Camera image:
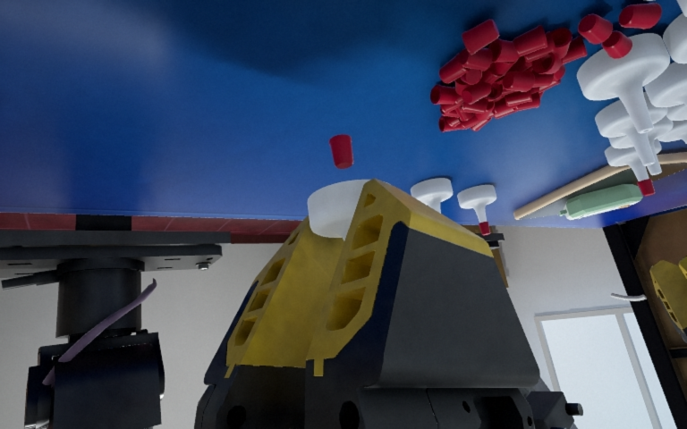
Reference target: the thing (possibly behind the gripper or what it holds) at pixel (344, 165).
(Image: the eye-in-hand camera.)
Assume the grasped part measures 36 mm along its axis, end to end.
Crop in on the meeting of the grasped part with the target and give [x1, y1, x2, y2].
[290, 110, 430, 250]
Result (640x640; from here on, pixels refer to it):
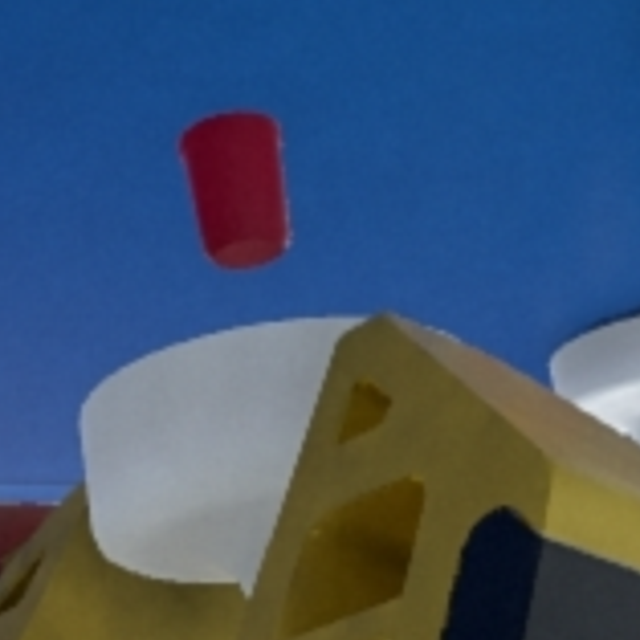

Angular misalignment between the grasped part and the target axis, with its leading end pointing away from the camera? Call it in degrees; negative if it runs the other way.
2

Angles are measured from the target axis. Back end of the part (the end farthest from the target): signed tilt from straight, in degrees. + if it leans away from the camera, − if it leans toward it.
-2°

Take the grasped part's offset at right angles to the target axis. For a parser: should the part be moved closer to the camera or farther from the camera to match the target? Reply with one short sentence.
It should be moved closer to the camera.

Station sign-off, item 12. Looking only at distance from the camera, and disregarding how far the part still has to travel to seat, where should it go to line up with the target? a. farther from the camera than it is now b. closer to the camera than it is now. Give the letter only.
b

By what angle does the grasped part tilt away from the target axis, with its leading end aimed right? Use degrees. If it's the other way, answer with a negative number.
1

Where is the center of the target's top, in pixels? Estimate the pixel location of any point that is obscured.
(249, 254)

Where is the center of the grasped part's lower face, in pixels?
(277, 396)

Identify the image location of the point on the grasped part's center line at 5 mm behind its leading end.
(286, 455)

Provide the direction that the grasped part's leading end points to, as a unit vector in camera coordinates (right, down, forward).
[-0.13, -0.95, 0.30]

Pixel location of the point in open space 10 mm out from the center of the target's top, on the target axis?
(267, 371)

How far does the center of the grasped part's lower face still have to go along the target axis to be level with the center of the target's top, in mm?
11 mm

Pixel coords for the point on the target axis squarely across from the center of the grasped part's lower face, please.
(269, 380)

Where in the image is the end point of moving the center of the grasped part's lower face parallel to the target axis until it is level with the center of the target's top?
(258, 274)

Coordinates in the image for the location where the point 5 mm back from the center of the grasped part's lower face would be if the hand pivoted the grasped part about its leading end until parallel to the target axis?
(287, 455)
